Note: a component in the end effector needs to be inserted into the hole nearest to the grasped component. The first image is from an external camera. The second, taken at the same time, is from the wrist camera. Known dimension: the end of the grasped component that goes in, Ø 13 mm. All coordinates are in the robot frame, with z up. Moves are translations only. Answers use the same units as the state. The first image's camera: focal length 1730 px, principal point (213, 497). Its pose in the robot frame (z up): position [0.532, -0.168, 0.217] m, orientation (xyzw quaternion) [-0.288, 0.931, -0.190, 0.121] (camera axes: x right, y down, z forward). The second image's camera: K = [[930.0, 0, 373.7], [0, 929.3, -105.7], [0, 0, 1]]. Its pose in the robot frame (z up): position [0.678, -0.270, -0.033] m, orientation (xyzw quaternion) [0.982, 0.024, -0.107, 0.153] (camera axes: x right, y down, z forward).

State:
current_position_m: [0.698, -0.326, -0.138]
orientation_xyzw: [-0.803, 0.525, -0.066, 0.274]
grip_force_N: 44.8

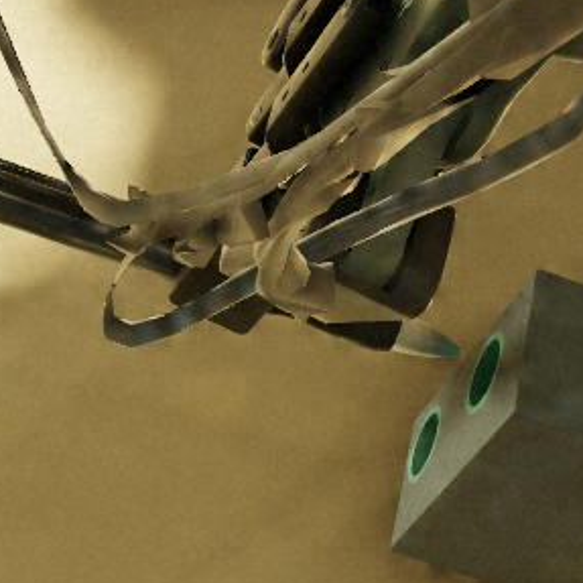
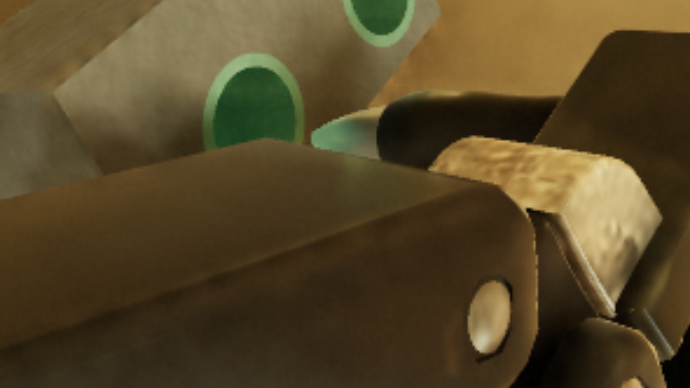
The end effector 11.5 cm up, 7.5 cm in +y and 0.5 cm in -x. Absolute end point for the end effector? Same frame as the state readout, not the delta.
[0.693, -0.251, -0.023]

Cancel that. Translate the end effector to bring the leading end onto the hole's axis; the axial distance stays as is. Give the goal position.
[0.694, -0.321, -0.134]

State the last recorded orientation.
[-0.803, 0.525, -0.066, 0.274]
